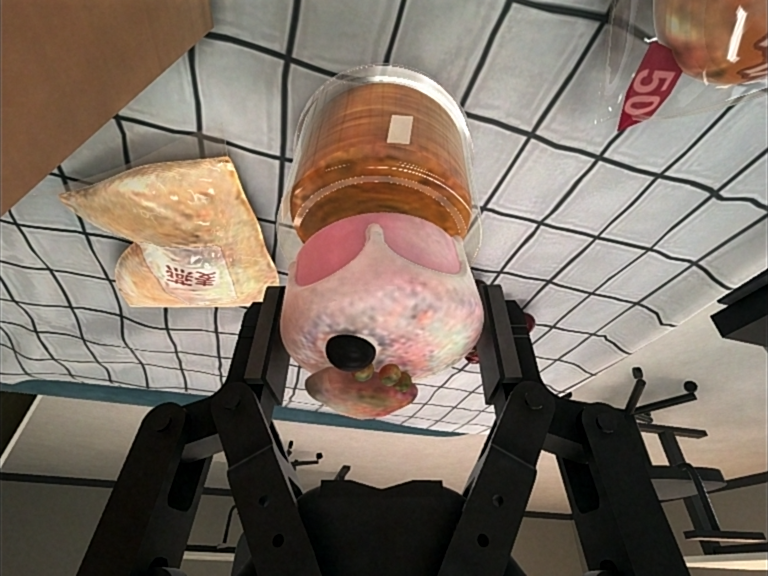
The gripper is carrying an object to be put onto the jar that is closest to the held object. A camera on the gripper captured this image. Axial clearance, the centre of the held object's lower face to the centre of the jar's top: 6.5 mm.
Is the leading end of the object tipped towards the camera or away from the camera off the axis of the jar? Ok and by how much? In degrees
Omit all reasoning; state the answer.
1 degree towards
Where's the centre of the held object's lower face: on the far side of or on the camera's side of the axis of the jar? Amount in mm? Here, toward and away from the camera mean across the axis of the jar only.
4.3 mm to the far side
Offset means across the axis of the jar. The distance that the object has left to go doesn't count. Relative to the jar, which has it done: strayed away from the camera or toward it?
away
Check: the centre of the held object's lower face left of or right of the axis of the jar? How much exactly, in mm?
1.1 mm right
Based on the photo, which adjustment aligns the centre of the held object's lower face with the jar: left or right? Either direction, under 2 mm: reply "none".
none
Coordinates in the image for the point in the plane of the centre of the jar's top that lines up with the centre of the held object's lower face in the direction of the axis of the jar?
(381, 256)
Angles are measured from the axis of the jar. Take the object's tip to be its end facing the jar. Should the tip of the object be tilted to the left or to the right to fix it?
The tip should be tilted to the right.
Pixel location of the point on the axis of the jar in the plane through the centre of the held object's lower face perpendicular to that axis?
(378, 260)
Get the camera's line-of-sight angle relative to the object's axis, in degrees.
51
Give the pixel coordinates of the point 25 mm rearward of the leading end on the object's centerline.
(385, 322)
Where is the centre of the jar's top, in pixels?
(379, 248)
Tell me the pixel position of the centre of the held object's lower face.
(381, 268)
